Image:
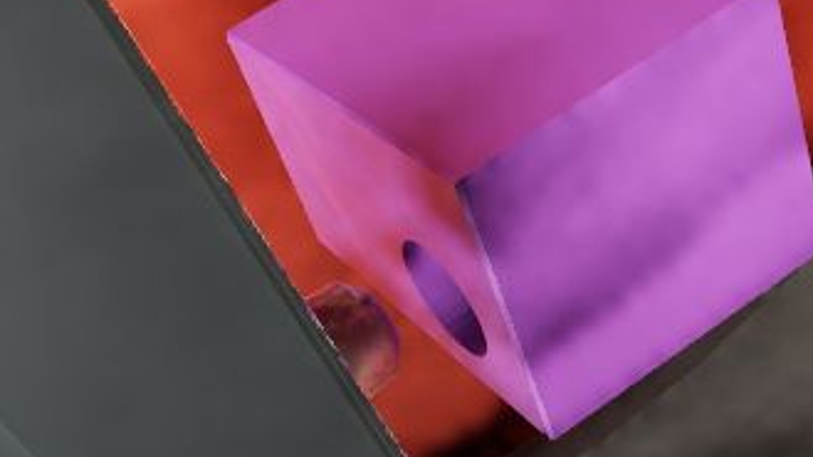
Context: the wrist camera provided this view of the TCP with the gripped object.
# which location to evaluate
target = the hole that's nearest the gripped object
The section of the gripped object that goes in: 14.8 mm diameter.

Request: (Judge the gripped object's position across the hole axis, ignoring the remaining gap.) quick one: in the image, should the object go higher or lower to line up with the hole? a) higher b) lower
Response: b

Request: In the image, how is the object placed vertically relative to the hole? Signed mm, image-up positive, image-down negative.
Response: +2.2 mm

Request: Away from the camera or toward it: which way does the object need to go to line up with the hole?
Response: away

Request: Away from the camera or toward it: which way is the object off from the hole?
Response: toward
